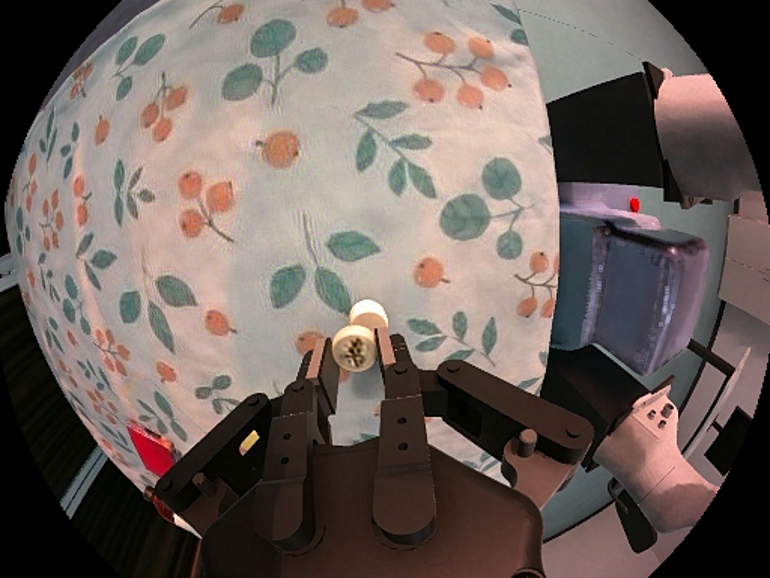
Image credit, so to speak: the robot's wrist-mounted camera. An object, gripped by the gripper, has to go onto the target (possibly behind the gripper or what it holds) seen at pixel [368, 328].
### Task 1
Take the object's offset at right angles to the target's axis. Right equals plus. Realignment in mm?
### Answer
7.8 mm

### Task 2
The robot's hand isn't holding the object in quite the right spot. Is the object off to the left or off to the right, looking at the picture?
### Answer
It's off to the left.

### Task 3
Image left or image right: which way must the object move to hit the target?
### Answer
Image right

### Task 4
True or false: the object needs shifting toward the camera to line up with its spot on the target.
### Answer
False

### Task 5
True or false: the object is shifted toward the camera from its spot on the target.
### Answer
True
